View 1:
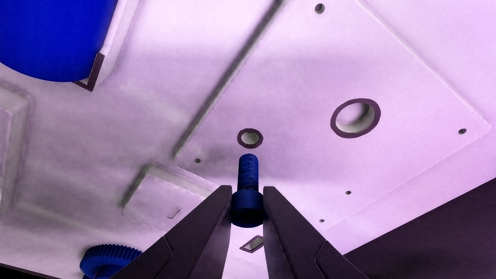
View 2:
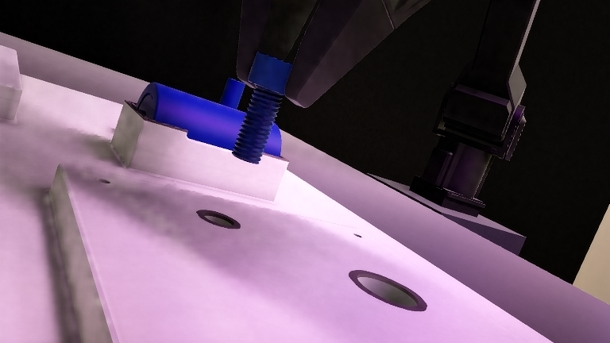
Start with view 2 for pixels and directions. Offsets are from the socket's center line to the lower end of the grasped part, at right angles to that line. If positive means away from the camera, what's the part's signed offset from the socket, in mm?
+2.3 mm
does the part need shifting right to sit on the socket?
no
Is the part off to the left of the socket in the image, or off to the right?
It's off to the right.
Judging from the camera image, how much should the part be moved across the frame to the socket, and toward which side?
1.2 mm toward the left
